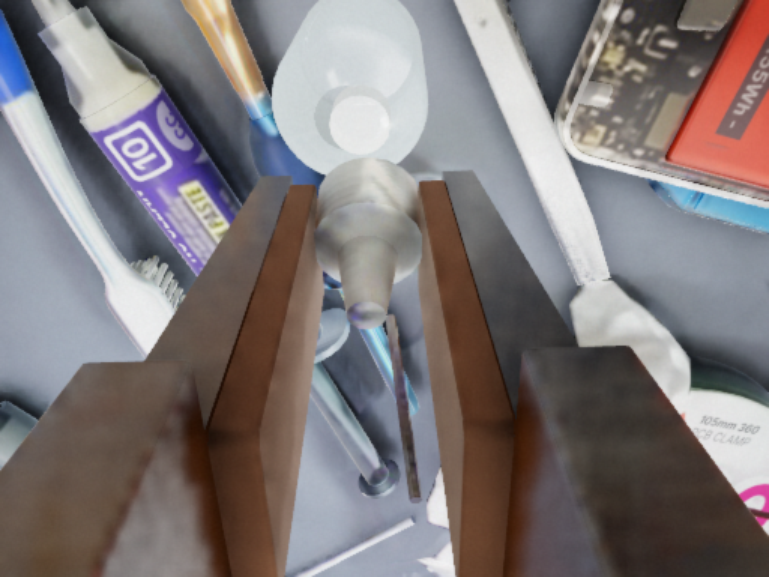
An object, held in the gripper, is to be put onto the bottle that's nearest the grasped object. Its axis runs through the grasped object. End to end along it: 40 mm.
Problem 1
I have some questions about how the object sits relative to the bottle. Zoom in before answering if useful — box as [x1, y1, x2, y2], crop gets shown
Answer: [180, 0, 550, 370]
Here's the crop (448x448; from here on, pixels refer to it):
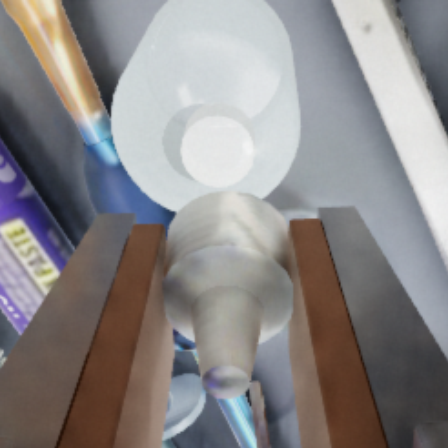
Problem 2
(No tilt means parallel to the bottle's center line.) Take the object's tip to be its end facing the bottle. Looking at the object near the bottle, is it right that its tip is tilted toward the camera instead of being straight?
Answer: Yes
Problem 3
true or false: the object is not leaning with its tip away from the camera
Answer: true
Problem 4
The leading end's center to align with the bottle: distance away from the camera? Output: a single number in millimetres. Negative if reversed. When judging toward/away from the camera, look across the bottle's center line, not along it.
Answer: 0
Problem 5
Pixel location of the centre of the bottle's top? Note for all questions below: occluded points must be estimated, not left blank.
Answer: [217, 152]
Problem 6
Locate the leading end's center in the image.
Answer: [229, 244]
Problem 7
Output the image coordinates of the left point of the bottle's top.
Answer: [180, 149]
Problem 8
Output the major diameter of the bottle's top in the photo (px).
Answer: 74 px
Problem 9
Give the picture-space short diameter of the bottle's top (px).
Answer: 70 px
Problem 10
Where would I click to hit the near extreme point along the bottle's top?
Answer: [220, 115]
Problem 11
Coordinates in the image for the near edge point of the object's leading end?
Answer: [234, 190]
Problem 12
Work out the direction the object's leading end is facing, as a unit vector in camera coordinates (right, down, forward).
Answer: [0.00, -0.69, 0.72]
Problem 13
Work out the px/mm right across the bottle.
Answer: 7.7
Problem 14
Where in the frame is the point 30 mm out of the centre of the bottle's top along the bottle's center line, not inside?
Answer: [207, 254]
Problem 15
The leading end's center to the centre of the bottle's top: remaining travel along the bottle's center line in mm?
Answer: 27 mm
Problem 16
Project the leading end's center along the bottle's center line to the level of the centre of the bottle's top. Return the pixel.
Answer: [233, 155]
